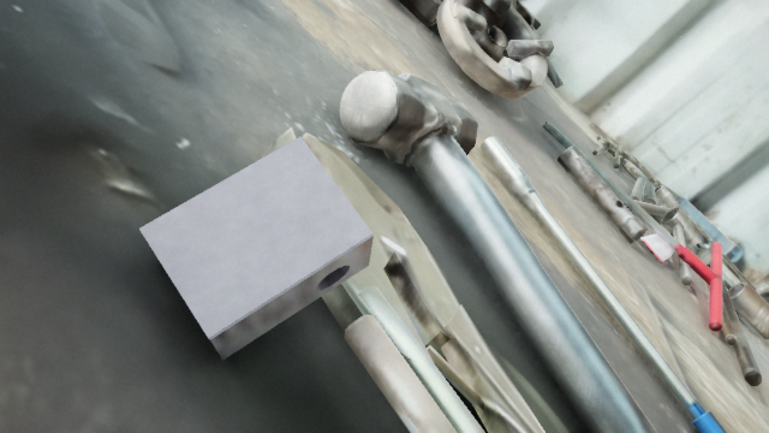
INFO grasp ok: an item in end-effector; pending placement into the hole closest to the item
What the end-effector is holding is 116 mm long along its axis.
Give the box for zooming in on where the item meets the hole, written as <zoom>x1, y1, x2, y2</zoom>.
<zoom>250, 200, 470, 420</zoom>
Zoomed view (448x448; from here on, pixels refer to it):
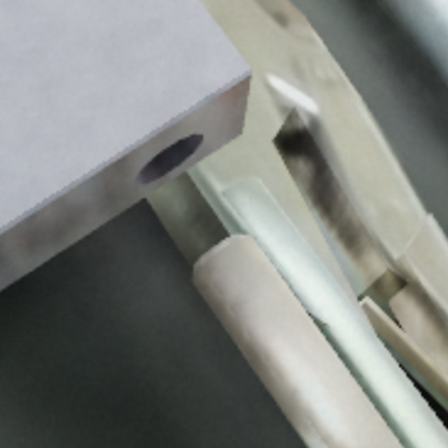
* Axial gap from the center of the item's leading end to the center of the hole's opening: 12 mm
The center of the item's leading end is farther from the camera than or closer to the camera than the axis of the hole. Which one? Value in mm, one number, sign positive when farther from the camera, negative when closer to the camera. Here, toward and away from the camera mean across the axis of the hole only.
8
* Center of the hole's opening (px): (169, 159)
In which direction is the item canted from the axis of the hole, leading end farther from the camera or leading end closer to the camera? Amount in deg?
0 degrees
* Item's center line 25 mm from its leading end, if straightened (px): (325, 404)
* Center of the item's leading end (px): (216, 251)
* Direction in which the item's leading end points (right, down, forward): [-0.58, -0.77, 0.28]
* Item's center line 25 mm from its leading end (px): (324, 404)
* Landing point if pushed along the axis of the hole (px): (165, 179)
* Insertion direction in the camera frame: [-0.58, -0.76, 0.28]
